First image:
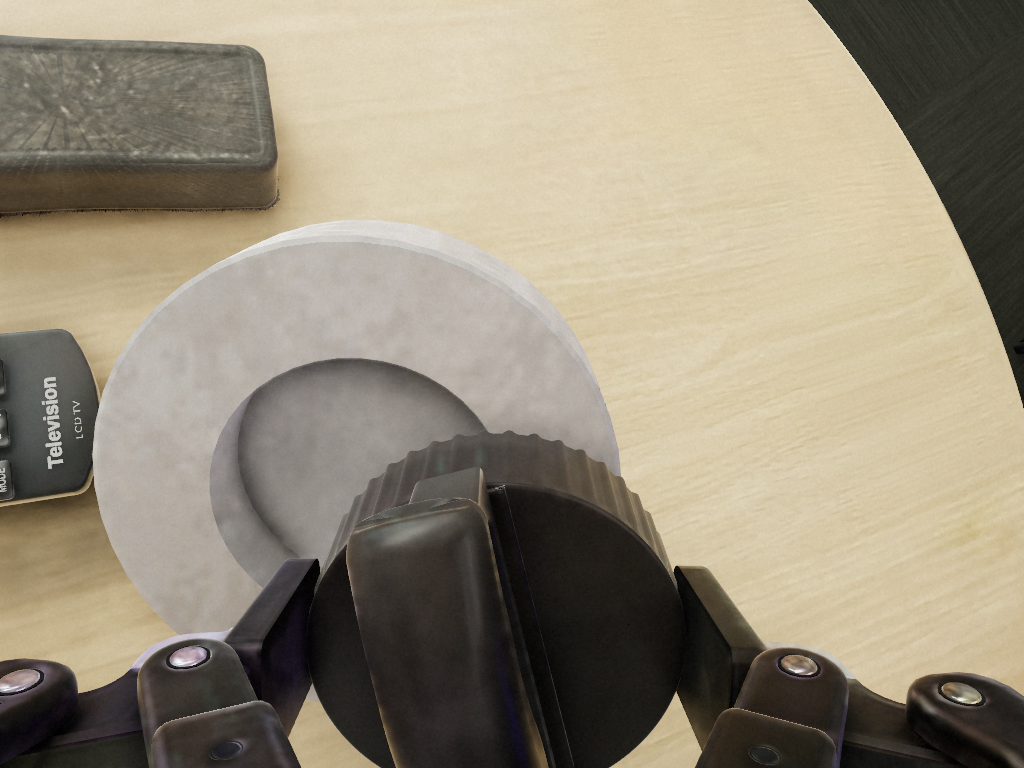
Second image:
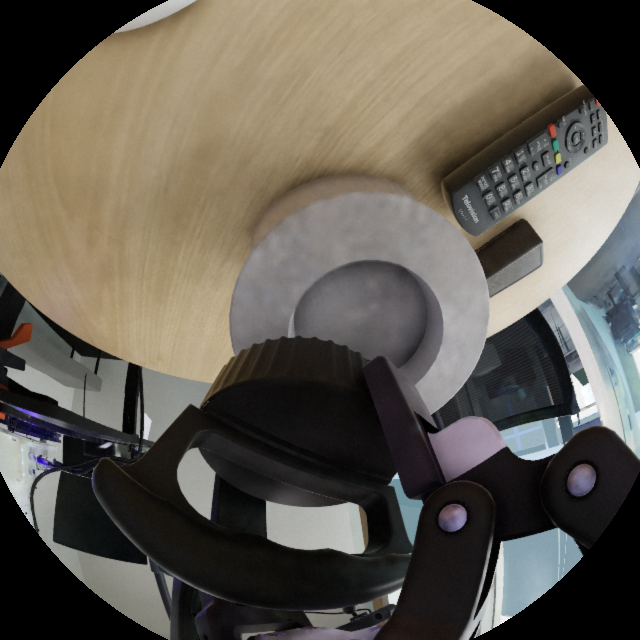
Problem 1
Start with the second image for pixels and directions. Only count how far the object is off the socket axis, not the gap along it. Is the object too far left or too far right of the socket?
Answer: left

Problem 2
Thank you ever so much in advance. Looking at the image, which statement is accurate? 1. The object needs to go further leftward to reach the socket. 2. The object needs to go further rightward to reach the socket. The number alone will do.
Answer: 2

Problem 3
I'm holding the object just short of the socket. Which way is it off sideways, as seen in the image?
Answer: Left.

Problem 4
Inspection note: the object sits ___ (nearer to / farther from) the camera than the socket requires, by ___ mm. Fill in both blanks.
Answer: Farther from, 16.3 mm

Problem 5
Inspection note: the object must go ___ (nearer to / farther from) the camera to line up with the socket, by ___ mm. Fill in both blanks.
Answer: Nearer to, 16.3 mm

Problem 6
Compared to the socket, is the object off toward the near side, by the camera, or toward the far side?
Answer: Toward the far side, 16.3 mm.
